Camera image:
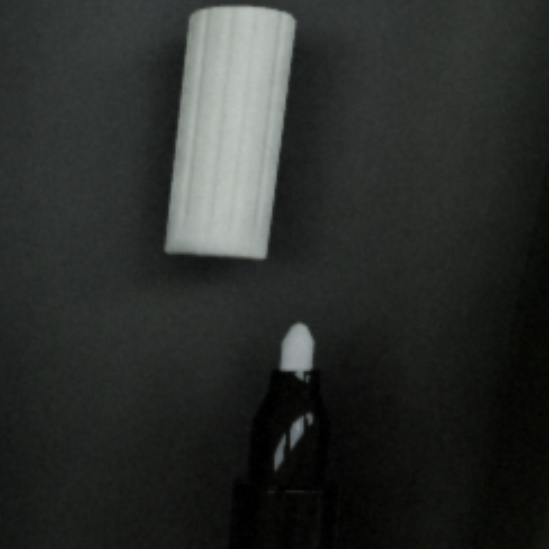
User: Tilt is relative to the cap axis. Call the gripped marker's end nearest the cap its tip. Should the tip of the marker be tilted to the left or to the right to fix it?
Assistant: The tip should be tilted to the right.
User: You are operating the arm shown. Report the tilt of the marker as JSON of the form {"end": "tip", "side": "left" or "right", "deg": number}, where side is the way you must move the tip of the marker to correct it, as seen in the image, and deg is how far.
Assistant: {"end": "tip", "side": "right", "deg": 4}
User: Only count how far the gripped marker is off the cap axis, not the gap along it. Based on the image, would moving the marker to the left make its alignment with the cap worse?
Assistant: No
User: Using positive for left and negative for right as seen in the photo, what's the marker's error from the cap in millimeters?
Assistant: -12 mm
